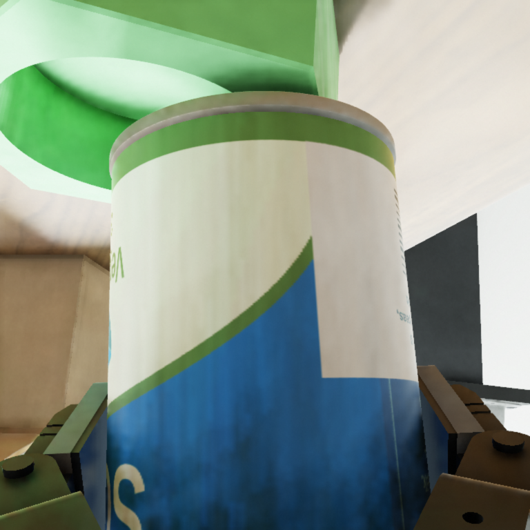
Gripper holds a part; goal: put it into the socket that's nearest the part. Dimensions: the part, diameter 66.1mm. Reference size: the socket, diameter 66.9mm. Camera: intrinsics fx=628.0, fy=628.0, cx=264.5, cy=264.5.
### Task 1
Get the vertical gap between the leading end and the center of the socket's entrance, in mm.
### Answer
4.5

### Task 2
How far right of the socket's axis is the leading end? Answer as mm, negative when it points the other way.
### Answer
27.2

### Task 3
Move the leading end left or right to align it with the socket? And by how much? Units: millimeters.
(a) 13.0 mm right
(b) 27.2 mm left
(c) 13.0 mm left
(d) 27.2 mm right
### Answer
b

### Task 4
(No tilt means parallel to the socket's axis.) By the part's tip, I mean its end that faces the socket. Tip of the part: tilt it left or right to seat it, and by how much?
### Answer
Right by 7°

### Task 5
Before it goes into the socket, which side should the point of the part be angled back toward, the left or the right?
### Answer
It should be angled back toward the right.

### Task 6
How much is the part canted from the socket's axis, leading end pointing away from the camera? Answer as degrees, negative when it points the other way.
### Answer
-1

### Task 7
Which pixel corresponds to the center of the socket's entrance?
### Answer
(140, 142)

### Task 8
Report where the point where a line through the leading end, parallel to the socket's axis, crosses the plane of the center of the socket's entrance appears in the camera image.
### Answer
(254, 147)

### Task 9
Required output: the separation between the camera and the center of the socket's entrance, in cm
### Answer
15.7 cm

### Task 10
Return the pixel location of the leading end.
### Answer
(253, 164)

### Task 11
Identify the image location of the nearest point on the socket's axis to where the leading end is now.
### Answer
(137, 159)

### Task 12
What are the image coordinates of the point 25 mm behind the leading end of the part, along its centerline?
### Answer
(257, 266)

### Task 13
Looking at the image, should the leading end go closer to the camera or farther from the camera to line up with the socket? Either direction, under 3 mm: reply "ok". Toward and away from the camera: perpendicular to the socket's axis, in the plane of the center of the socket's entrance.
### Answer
Farther

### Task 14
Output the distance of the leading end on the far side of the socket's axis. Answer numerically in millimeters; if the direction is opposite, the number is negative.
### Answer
-5.0

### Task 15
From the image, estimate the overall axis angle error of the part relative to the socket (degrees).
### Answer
7
